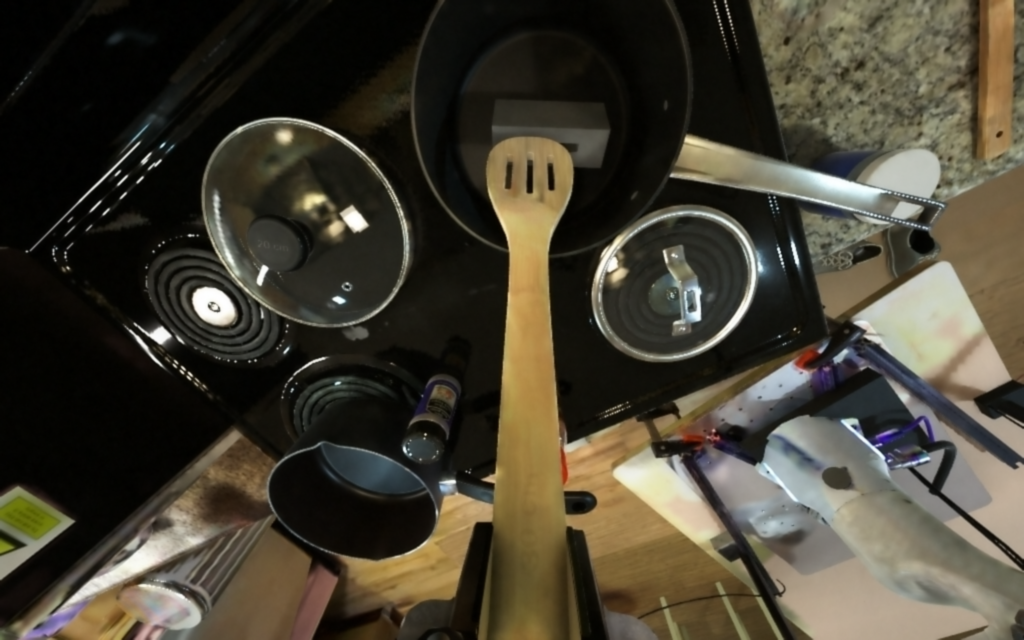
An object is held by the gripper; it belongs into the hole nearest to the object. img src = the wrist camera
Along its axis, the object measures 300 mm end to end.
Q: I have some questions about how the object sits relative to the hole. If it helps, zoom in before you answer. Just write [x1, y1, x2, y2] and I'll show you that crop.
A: [340, 40, 660, 360]
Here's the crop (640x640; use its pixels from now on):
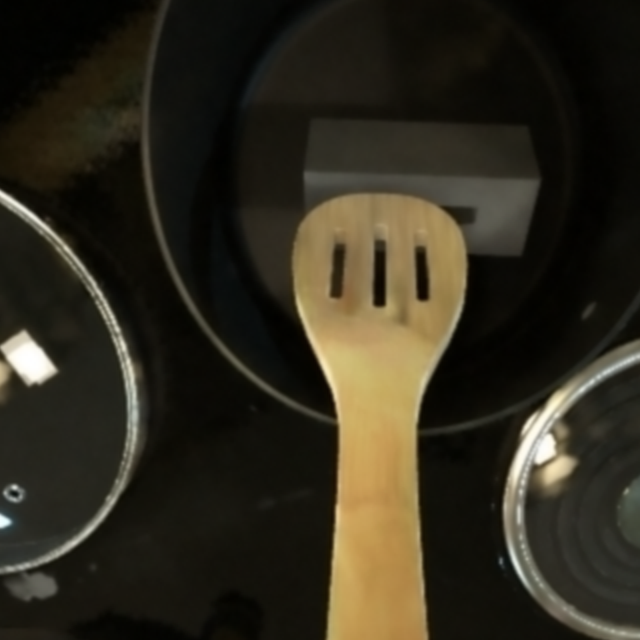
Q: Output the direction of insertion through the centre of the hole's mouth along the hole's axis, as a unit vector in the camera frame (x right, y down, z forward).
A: [0.04, -0.83, 0.56]
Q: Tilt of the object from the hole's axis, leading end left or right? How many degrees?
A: 0°
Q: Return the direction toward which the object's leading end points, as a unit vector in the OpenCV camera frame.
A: [0.04, -0.83, 0.56]
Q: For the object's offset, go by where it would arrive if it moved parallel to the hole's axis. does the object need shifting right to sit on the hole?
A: yes
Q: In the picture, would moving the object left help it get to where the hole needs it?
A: No
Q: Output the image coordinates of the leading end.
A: (381, 199)
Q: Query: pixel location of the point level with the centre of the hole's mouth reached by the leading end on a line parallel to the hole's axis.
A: (381, 190)
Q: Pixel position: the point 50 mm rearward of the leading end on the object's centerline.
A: (380, 278)
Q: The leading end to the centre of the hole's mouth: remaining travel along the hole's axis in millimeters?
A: 7 mm
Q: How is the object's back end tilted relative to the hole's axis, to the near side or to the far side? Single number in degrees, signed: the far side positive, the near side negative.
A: 0
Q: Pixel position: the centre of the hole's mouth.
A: (405, 216)
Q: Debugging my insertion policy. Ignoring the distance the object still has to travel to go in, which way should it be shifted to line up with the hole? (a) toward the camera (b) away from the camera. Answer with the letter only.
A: b
